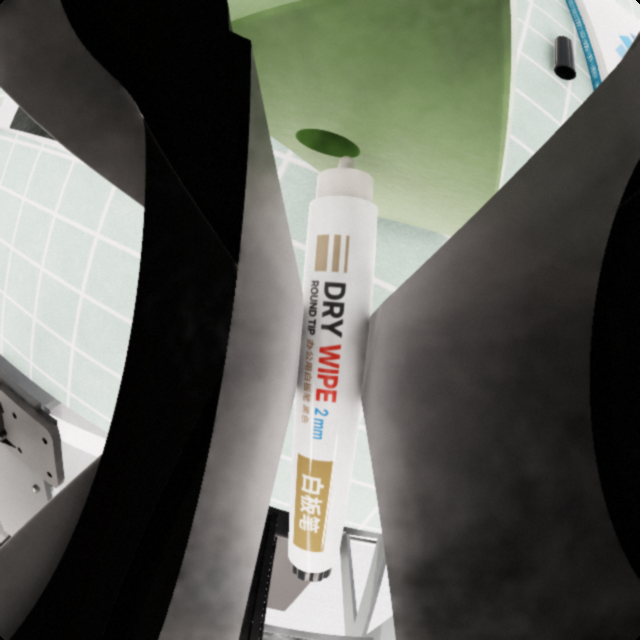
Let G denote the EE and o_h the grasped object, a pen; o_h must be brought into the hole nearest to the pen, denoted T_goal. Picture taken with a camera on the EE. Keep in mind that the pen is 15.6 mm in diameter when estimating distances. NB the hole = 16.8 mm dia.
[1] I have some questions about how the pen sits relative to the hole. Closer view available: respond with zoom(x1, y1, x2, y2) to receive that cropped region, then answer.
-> zoom(170, 80, 480, 390)
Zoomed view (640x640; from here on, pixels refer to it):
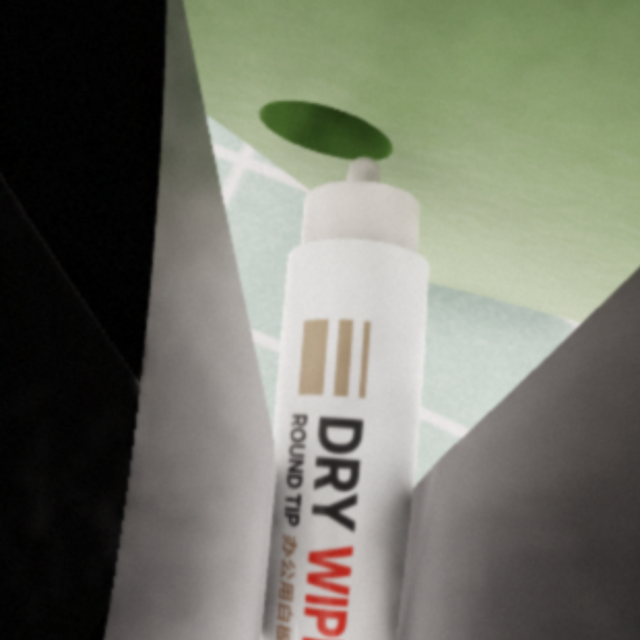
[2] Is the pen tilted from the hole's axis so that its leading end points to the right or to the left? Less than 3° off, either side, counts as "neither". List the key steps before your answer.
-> Leading end at (365, 158)
50 mm back along its center line: (333, 593)
If it were straight, that would be at (244, 562)
The difference has a component of 87.2 px to the right
At about 8.67 px/mm, that's 87.2 / 8.67 = 10.1 mm
Its tail end leans asin(10.1 / 50) = 12° that way, so its leading end points to the left
Answer: Left
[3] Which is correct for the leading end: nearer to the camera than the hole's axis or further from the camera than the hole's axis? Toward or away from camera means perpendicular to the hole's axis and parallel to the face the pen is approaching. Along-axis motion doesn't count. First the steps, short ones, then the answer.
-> Leading end at (365, 158), hole at (325, 132)
Gap along the axis ≈ 2.7 mm
Pushed straight in, it lands at (371, 138)
Its miss has a component of 7.8 px nearer to the camera
Scale that way ≈ 2.88 px/mm
Offset = 7.8 / 2.88 = 2.7 mm
Answer: Nearer
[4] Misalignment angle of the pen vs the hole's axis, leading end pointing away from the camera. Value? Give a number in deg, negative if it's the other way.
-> 9
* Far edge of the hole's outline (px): (321, 153)
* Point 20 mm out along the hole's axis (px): (277, 283)
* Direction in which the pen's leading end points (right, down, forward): [0.08, -1.00, -0.06]
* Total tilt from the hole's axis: 14°
